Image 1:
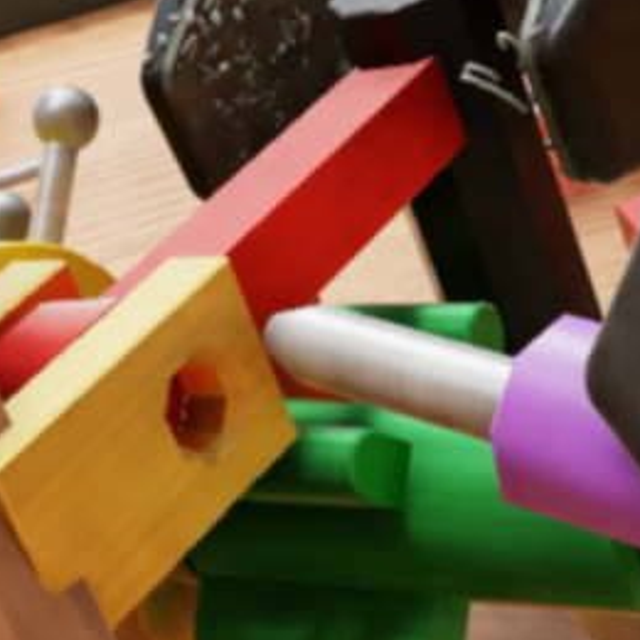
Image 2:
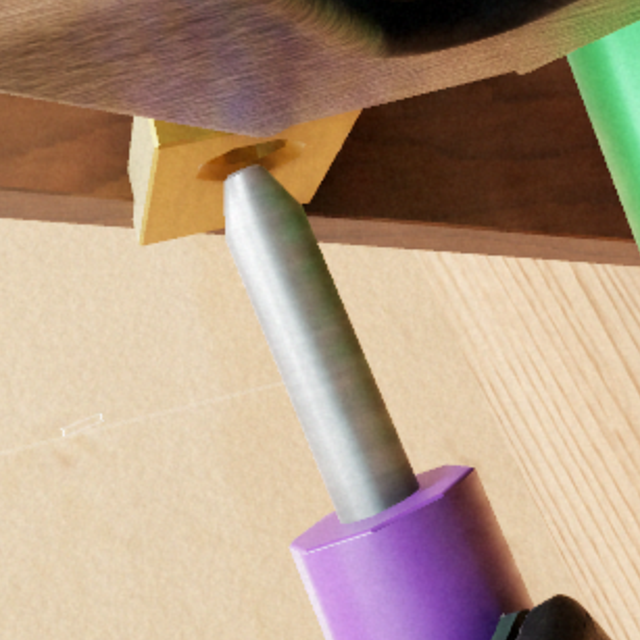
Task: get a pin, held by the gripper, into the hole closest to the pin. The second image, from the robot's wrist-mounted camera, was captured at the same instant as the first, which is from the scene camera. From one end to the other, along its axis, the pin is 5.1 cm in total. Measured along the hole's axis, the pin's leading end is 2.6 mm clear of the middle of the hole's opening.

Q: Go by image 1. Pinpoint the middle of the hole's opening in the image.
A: [206, 405]
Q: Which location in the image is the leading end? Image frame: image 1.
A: [274, 332]
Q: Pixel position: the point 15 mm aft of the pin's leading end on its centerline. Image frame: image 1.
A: [433, 380]
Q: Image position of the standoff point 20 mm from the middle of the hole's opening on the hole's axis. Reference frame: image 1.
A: [431, 412]
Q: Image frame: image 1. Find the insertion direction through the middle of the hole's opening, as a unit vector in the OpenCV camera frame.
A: [-0.80, -0.03, 0.59]
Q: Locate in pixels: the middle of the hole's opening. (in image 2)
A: [250, 160]
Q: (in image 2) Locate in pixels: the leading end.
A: [242, 170]
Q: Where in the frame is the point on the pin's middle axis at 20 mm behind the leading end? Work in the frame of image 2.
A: [351, 434]
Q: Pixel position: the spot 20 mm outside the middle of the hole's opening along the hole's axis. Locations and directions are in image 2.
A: [317, 416]
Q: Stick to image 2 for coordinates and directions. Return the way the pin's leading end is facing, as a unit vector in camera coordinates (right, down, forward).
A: [-0.39, -0.90, 0.18]
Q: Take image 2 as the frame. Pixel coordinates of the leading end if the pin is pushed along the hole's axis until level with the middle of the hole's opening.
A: [233, 137]
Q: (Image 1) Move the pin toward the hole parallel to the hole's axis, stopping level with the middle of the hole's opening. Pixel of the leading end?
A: [246, 332]
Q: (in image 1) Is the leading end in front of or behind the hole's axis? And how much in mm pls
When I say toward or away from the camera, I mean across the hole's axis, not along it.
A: 4.5 mm behind
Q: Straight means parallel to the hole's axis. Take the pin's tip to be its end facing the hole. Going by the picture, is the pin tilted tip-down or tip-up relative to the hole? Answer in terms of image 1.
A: tip-up
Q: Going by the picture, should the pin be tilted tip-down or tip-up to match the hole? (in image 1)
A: tip-down
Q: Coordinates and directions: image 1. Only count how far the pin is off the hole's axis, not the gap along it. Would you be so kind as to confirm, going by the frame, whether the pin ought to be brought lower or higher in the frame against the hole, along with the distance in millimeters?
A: Lower, 5.4 mm
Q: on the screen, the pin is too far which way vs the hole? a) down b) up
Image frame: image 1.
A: b
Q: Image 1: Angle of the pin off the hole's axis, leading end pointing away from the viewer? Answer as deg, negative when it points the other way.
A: 2
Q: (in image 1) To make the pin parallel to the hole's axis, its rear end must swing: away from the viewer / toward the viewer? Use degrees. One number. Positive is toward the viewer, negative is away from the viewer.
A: -2
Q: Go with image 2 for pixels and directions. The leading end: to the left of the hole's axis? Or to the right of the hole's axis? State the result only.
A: left
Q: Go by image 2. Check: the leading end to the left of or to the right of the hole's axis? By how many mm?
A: 0.8 mm left
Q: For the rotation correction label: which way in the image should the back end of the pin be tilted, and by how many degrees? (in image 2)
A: Left, 8°
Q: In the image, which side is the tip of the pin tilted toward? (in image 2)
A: Left
